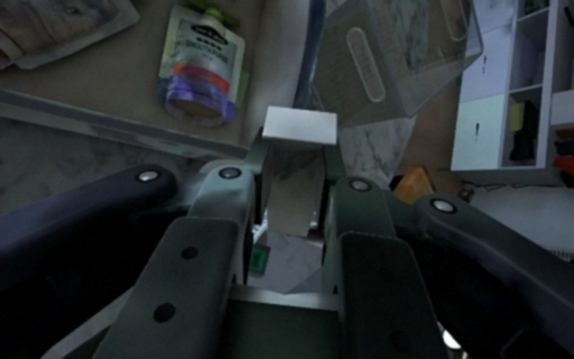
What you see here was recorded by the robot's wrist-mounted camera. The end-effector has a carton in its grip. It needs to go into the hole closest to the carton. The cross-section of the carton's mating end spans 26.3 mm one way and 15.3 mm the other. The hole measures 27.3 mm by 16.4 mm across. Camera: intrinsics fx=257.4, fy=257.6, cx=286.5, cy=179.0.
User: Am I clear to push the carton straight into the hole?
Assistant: No. Tilt the carton's tail end 19° right and 3° toward the bottom of the picture, pivoting on its leading end. Twist it 5° clockwise, as seen from its tail end. Then guide it straight in.
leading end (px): x=288, y=223
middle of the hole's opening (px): x=248, y=256
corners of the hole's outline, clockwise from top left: x=238, y=245, x=262, y=252, x=258, y=268, x=233, y=260
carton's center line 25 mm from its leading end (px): x=290, y=208

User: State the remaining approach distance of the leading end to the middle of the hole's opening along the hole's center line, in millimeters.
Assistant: Unclear from this far: about 106 to 135 mm. A closer look would settle it.
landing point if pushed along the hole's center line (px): x=248, y=256
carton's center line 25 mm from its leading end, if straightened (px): x=303, y=211
